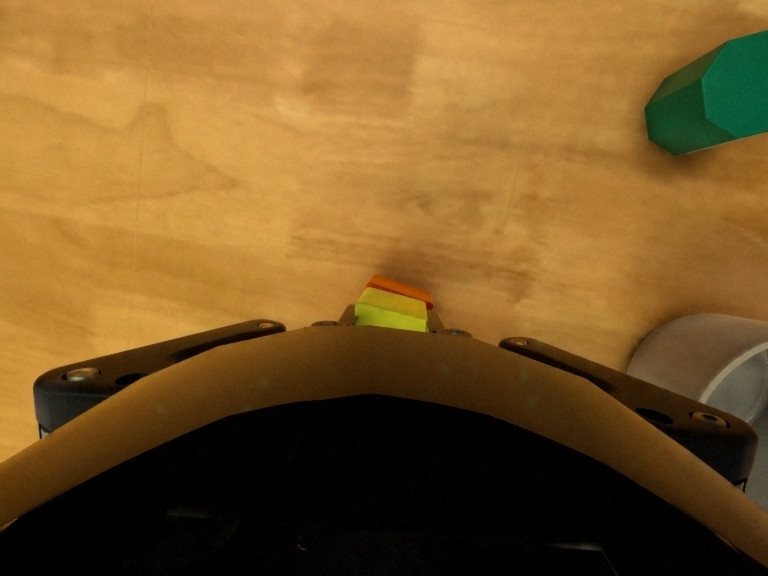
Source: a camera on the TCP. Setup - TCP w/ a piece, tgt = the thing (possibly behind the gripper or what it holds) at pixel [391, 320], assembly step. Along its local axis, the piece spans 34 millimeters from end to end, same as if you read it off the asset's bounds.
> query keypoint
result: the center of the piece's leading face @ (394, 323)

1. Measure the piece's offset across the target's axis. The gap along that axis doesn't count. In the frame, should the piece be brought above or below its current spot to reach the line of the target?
Above
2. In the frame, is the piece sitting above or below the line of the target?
Below
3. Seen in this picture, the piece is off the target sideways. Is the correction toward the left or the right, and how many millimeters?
Toward the left, 1.5 mm
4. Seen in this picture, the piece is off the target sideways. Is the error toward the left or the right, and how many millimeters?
Toward the right, 1.5 mm
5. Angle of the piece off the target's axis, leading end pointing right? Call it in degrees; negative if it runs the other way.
-1
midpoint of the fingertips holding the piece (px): (391, 329)
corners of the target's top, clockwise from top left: (367, 281), (434, 304), (414, 359), (348, 337)
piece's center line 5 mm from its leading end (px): (393, 326)
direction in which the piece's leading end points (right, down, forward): [0.07, -0.17, 0.98]
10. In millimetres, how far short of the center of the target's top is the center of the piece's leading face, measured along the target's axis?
Hard to tell when looking along the axis: about 0 to 6 mm. A look from the side would settle it.
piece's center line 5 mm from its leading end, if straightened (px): (393, 326)
